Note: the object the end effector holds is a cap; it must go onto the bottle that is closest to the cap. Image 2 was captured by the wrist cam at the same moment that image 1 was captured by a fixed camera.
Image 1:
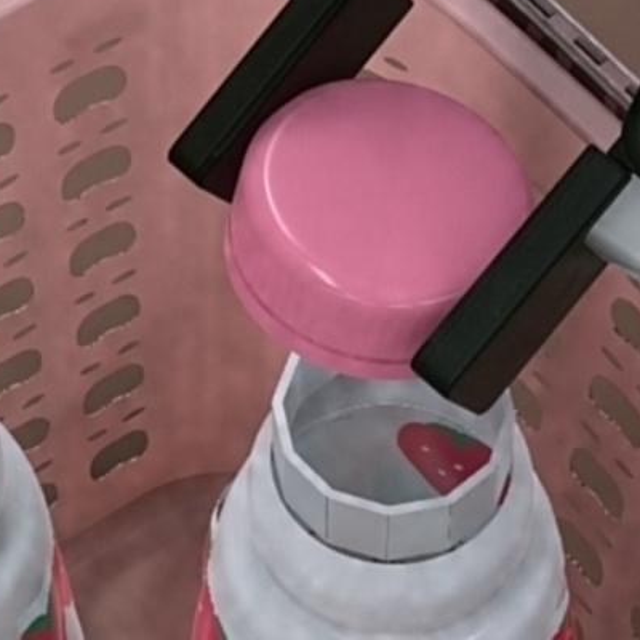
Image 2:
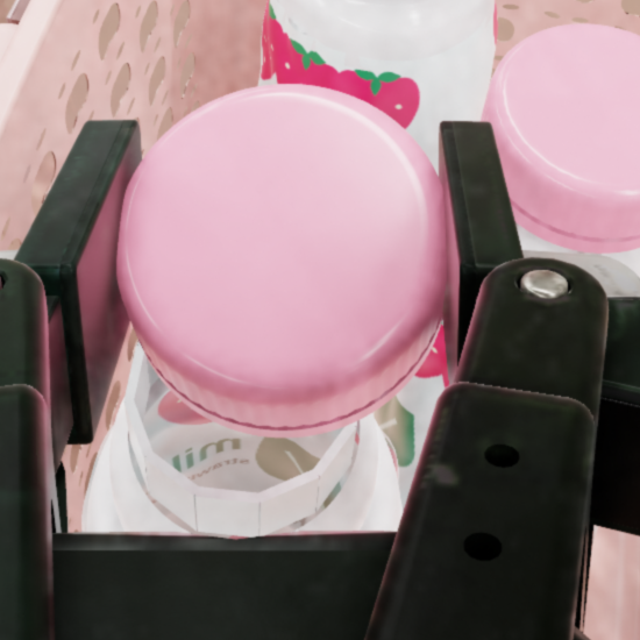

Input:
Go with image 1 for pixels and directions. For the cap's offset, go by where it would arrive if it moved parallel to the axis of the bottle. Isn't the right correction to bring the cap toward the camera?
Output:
Yes

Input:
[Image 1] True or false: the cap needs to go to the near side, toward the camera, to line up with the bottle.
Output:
True

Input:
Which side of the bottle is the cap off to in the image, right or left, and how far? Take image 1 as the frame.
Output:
Left, 4.1 mm

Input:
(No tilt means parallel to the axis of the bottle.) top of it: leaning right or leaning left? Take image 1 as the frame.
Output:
right

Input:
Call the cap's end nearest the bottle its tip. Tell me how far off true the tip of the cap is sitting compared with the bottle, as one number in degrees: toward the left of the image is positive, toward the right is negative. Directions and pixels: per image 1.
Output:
9°

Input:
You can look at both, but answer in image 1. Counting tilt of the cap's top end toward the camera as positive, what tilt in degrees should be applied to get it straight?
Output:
5°

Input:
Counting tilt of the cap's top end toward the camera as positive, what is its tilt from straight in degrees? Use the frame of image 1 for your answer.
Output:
-5°

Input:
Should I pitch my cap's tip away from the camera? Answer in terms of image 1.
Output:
Yes.
